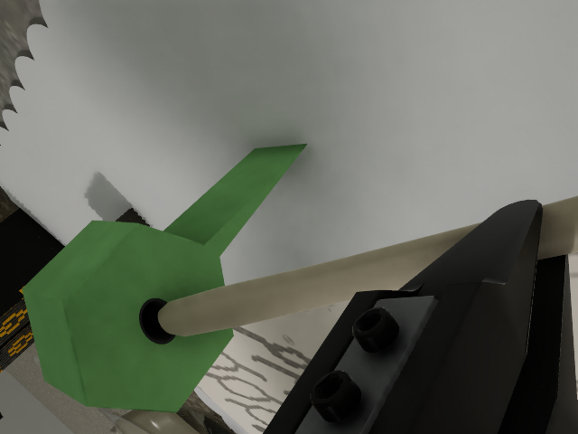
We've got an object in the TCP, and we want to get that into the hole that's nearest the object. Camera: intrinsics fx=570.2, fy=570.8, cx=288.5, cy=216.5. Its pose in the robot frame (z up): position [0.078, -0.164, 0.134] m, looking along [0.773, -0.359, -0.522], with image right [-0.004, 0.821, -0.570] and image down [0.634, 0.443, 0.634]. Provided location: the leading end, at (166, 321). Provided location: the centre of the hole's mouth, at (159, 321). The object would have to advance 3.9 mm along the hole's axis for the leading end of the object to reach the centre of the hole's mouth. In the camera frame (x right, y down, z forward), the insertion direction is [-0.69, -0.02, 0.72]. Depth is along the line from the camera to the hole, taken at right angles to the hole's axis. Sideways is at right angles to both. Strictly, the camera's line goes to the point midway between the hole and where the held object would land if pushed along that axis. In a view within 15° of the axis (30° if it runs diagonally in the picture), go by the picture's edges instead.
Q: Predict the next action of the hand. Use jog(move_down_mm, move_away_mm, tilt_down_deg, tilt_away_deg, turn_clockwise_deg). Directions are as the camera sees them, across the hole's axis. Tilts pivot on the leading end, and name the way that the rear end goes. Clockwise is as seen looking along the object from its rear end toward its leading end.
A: jog(0.5, 0.0, 17, 1, 0)
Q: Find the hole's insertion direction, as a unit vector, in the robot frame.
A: [0.55, -0.84, 0.00]
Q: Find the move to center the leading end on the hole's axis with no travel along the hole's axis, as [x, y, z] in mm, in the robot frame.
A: [0.2, 0.2, 0.4]
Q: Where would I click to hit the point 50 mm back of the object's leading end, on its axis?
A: (293, 291)
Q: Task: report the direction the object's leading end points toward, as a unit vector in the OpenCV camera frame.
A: [-0.73, 0.26, 0.63]
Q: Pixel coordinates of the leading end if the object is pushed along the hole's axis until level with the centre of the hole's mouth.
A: (159, 319)
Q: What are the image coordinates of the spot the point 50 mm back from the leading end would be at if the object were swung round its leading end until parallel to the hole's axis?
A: (284, 356)
